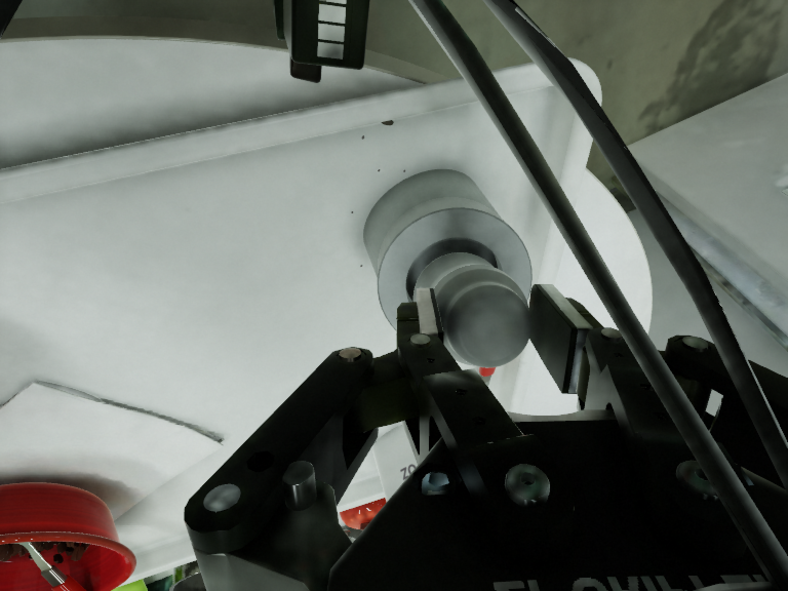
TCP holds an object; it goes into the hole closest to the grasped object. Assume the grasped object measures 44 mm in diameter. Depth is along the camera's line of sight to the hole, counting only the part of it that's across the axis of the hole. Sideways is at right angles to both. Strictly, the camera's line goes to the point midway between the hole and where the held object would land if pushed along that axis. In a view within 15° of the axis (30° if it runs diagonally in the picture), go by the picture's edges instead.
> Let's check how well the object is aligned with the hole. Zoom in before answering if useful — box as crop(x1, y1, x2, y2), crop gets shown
crop(270, 130, 590, 450)
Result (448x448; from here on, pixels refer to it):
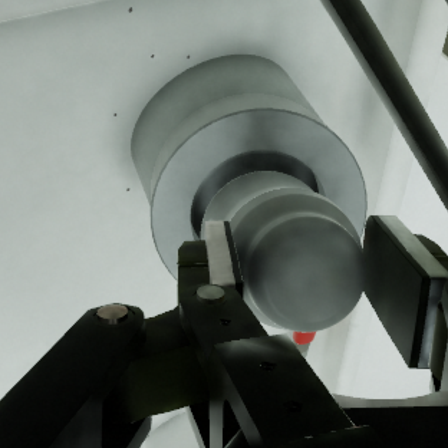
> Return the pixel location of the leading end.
(264, 234)
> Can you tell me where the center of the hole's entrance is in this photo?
(259, 217)
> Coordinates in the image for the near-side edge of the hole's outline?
(234, 155)
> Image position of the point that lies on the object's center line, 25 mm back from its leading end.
(277, 246)
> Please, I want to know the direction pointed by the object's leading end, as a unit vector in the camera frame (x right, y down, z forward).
[-0.02, -0.14, 0.99]
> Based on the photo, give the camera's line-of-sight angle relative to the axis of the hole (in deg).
23
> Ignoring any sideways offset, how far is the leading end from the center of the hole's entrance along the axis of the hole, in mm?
7 mm
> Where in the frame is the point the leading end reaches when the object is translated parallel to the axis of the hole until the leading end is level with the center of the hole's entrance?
(261, 227)
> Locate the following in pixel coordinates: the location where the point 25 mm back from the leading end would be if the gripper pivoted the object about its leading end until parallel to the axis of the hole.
(277, 266)
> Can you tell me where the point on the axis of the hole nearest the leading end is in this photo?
(262, 224)
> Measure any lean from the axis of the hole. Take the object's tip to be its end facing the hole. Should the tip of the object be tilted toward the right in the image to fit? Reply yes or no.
yes
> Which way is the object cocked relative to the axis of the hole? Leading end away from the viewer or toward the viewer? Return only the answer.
away
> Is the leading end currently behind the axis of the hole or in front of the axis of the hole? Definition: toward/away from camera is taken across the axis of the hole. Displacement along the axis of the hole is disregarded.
behind
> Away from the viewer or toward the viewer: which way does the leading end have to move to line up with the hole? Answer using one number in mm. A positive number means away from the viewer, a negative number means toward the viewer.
-4
